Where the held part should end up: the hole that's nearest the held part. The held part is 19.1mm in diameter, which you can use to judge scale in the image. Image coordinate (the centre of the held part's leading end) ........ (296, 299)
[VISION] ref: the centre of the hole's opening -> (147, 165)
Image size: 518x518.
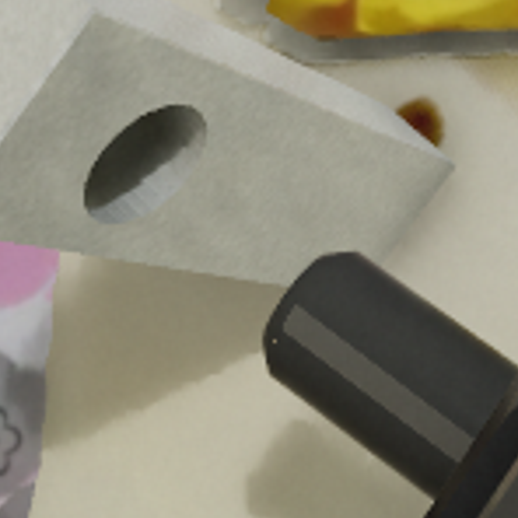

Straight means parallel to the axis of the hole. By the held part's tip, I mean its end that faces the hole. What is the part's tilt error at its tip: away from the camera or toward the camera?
The tip is off by 11° toward the camera.
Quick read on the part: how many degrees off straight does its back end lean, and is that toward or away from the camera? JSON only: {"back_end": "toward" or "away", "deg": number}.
{"back_end": "away", "deg": 11}
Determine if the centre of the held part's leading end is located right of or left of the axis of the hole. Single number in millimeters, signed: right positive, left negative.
1.5
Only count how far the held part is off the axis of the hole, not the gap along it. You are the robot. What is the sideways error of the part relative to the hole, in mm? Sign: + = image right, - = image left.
+1.5 mm
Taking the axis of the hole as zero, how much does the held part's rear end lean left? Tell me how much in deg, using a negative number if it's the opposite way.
-8
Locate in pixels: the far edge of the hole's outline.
(175, 193)
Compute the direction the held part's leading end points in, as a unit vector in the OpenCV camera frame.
[-0.80, -0.54, 0.26]
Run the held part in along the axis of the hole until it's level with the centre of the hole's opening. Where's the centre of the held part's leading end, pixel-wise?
(154, 156)
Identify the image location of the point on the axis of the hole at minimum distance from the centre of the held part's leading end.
(288, 308)
